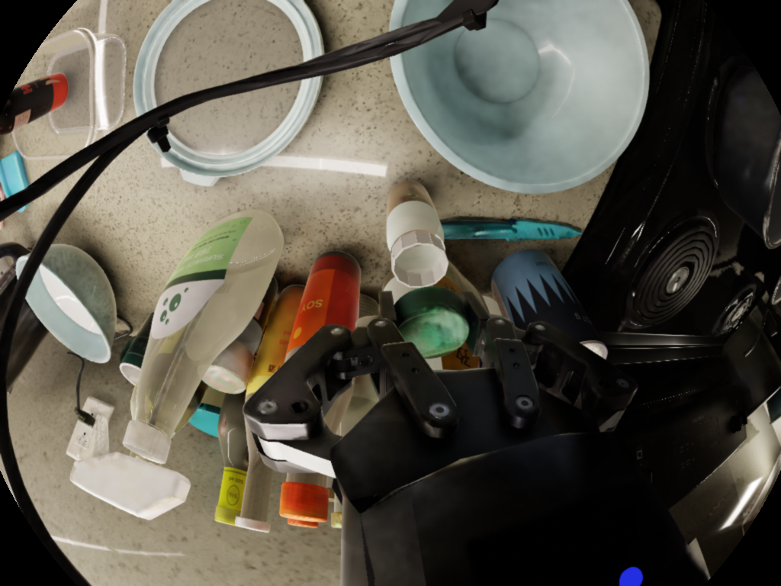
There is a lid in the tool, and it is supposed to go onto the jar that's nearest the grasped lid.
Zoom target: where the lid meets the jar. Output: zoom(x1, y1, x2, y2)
zoom(340, 230, 480, 370)
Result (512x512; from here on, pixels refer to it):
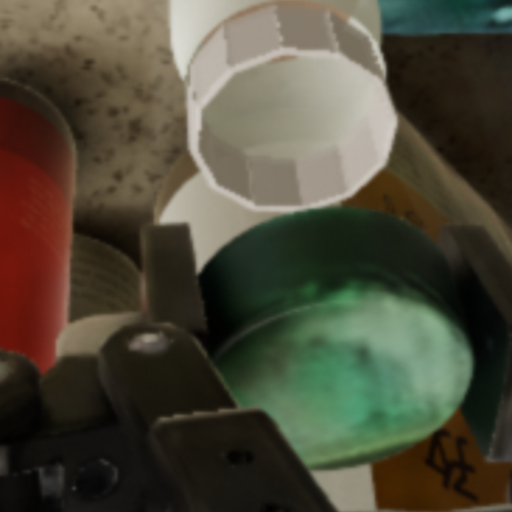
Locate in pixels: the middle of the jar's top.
(293, 135)
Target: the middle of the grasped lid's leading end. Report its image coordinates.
(320, 306)
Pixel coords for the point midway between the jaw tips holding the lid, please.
(310, 276)
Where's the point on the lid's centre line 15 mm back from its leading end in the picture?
(333, 381)
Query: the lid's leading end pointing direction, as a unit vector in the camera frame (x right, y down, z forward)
[-0.04, -0.68, 0.73]
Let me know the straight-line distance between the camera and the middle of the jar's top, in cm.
18.7 cm
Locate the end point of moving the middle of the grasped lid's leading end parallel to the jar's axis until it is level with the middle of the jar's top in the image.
(297, 166)
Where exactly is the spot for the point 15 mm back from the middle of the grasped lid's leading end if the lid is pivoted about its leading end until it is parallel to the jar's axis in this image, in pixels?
(332, 380)
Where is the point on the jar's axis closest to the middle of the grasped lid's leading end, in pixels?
(317, 274)
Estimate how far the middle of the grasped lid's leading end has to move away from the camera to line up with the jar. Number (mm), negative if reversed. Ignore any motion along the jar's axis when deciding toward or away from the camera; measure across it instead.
-6.9
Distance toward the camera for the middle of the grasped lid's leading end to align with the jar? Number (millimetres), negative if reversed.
6.9
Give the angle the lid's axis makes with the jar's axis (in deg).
1°
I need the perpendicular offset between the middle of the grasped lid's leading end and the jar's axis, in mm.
6.9 mm
